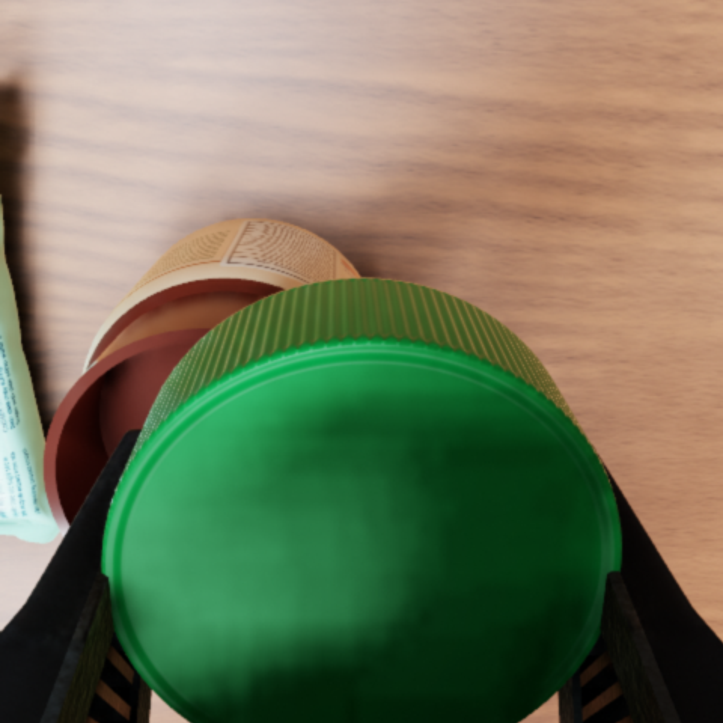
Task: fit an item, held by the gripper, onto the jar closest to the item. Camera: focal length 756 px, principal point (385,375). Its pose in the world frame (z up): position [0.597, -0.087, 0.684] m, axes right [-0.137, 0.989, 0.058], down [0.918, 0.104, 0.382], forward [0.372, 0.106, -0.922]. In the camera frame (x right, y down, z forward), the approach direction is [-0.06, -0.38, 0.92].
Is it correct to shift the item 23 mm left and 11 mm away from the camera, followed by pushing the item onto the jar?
Yes. It's already straight, so go ahead.

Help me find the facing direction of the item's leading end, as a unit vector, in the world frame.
[0.00, -0.01, -1.00]

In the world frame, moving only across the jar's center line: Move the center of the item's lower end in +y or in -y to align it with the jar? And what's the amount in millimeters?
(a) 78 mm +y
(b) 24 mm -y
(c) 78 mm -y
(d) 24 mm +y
b

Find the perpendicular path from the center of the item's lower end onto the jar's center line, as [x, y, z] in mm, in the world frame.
[10.4, -23.7, 0.0]
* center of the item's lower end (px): (360,486)
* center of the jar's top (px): (216,486)
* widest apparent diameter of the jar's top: 339 px
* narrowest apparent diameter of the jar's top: 288 px
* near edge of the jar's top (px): (230,328)
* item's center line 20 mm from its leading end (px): (366,564)
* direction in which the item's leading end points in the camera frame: [-0.06, -0.38, 0.92]
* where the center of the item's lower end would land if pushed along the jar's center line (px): (358,446)
